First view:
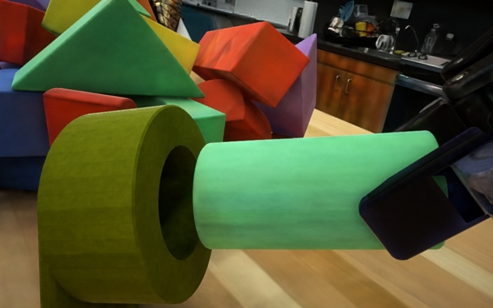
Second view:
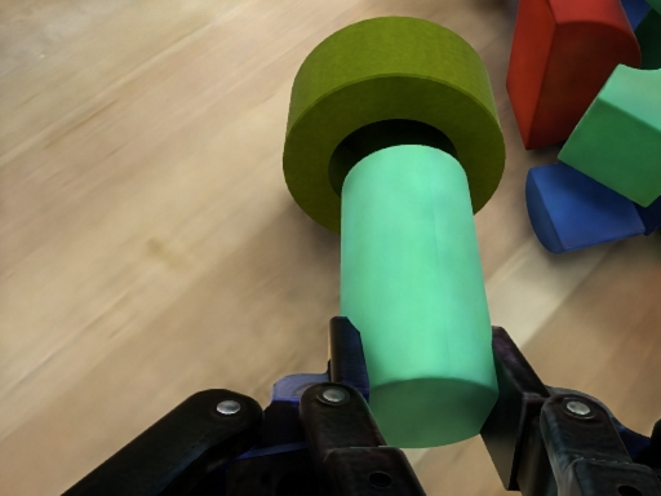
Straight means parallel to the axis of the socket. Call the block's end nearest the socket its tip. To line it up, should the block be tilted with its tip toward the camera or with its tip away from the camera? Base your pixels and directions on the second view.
Tilt it 2° with its tip away from the camera.
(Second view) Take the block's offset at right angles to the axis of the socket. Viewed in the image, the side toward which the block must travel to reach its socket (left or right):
Left
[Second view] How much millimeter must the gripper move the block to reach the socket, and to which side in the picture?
3.0 mm to the left
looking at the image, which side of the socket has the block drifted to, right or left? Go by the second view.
right
